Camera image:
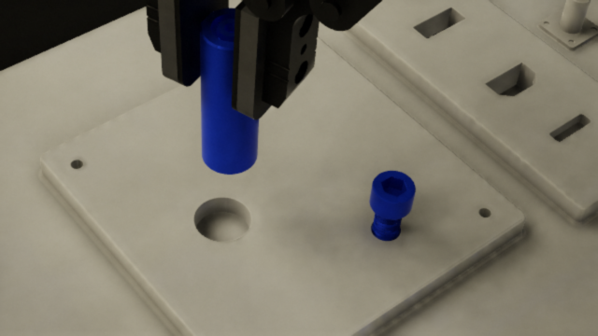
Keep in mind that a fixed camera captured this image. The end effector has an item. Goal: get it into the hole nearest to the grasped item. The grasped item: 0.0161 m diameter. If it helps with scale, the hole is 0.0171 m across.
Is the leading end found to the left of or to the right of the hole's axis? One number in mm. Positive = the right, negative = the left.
1
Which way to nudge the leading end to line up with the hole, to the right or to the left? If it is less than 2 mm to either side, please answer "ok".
ok
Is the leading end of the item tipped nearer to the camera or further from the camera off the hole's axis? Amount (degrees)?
further, 1°
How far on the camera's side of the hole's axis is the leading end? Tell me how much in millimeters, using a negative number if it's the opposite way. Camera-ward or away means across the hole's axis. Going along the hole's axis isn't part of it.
-3
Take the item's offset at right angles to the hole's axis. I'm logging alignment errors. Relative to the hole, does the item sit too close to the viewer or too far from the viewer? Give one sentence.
It sits too far from the viewer.
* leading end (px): (229, 154)
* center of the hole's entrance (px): (223, 219)
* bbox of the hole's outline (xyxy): [194, 197, 251, 241]
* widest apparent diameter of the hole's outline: 57 px
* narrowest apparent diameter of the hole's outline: 44 px
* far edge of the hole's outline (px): (223, 197)
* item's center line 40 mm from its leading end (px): (230, 53)
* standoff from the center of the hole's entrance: 26 mm
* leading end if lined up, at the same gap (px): (224, 160)
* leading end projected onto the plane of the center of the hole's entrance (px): (227, 212)
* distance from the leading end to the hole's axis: 3 mm
